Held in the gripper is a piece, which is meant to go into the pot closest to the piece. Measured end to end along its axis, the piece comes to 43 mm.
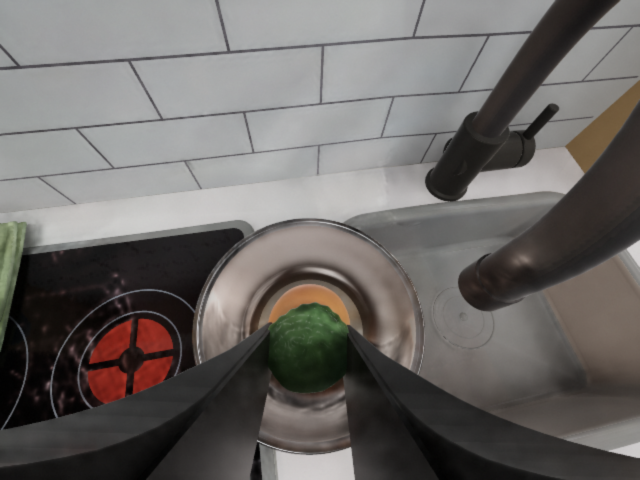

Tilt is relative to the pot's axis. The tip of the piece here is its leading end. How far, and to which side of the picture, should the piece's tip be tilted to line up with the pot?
2° to the left

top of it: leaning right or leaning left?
left

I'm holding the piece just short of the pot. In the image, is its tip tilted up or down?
Up

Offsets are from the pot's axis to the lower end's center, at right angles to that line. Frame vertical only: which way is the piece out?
Toward the bottom

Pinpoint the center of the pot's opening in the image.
[310, 314]

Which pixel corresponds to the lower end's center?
[310, 320]

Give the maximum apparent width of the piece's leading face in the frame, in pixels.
75 px

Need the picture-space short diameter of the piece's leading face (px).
74 px

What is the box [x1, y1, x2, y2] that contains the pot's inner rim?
[198, 222, 418, 445]

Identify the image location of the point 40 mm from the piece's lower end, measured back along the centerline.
[306, 348]

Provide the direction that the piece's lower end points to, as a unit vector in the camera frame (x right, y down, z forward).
[0.00, 0.04, 1.00]

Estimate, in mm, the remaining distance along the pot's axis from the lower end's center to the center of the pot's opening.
Can't tell exactly from nearly end-on: roughly 2 to 19 mm. A look from the side would settle it.

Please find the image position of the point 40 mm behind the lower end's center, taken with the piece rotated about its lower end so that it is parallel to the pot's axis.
[311, 301]

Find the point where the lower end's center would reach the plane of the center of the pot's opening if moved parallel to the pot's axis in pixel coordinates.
[309, 323]
